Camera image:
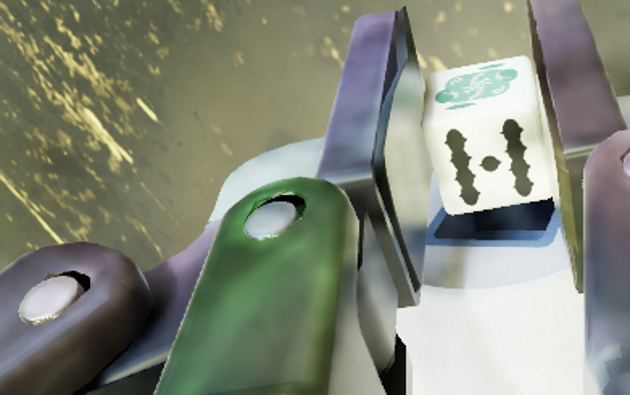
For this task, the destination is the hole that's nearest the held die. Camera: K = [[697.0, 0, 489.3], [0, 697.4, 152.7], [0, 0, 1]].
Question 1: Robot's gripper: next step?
Swing the held die's back end 7° farther from the camera, pivoting on its leading end. Turn it 18° clockwise, as seen from its back end. Move the held die 0.5 mm left. Then push it straight in.
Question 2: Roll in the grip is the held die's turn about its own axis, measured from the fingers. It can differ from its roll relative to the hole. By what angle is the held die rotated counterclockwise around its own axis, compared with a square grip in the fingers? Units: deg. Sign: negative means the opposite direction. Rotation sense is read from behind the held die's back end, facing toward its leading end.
1
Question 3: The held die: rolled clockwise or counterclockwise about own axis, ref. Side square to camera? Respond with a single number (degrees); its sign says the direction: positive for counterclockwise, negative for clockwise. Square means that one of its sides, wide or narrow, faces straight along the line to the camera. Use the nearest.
-4
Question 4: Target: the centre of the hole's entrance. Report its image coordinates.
x=501, y=208
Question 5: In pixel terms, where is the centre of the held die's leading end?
x=498, y=178
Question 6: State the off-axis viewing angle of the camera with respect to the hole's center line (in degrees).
61°
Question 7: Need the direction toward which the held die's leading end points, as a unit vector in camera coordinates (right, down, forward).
[0.18, 0.83, 0.52]
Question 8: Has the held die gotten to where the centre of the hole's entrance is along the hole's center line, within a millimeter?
No
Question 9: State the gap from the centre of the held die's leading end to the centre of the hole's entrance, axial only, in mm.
5.2 mm
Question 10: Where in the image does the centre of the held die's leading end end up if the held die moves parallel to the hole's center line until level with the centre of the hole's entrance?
x=504, y=208
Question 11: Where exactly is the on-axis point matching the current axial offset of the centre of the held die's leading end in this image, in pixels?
x=495, y=178
